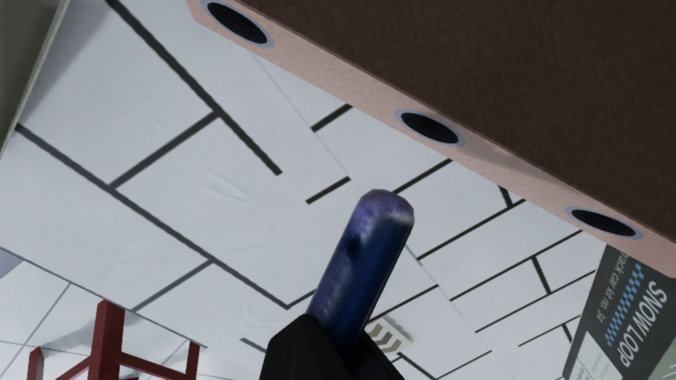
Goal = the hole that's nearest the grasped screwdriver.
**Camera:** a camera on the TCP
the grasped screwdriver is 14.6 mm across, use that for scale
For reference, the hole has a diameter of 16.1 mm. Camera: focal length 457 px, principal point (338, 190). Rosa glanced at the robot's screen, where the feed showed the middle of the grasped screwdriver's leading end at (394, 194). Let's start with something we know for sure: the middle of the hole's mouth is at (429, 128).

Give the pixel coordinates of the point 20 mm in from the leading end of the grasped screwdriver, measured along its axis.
(359, 269)
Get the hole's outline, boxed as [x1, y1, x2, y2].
[400, 112, 458, 143]
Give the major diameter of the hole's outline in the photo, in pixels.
63
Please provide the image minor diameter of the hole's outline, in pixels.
19
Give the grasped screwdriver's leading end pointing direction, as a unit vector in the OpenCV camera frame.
[0.43, -0.90, 0.02]
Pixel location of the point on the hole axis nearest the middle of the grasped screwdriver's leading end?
(395, 197)
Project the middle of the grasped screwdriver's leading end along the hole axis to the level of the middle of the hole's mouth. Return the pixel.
(430, 121)
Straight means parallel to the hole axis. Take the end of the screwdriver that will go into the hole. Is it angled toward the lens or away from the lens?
Toward the lens
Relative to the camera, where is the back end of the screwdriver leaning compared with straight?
Away from the camera
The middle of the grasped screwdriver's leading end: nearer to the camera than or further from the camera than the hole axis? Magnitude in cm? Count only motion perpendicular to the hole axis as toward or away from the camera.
0.58 cm nearer
